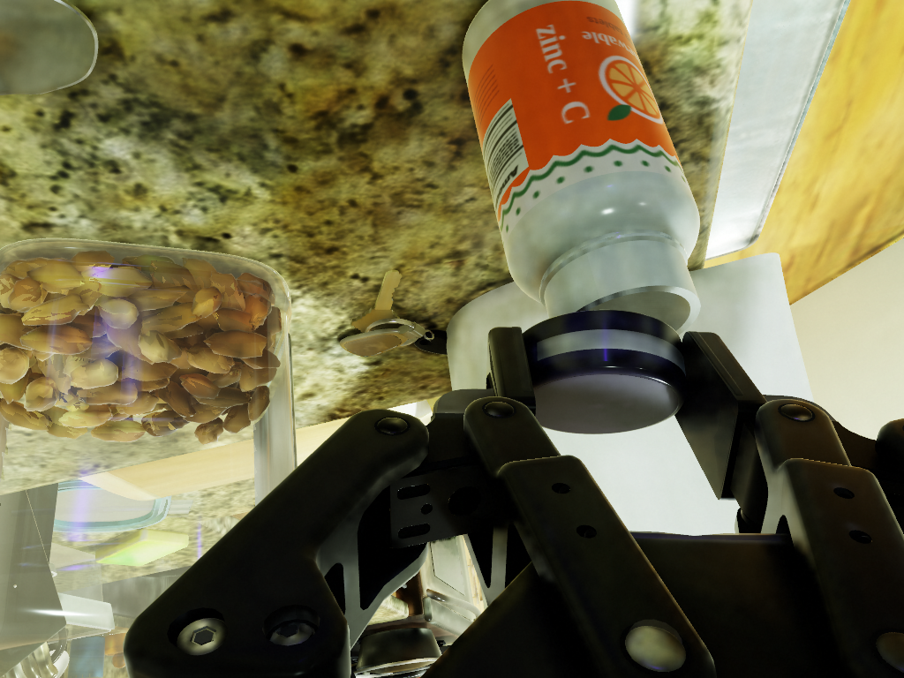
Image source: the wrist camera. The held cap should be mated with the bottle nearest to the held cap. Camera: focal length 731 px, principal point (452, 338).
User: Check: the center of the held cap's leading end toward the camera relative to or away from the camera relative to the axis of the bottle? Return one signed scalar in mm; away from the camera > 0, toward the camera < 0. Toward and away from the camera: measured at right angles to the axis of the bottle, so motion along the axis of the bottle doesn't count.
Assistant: -2.9
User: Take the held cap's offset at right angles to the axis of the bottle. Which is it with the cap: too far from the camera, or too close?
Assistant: Too close to the camera, 2.9 mm.
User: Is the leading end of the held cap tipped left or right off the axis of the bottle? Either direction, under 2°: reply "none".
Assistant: right
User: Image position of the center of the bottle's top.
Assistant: (626, 326)
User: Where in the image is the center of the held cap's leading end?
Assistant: (595, 350)
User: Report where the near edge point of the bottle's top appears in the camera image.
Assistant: (618, 291)
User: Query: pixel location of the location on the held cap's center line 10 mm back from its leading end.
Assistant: (597, 388)
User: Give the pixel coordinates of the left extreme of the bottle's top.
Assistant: (555, 346)
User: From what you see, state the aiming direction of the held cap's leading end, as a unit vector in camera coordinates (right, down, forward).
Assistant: [0.04, -0.88, 0.46]
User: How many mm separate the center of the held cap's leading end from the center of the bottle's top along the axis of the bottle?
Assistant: 5.3 mm
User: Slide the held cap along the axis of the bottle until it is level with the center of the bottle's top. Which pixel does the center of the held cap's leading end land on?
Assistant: (589, 331)
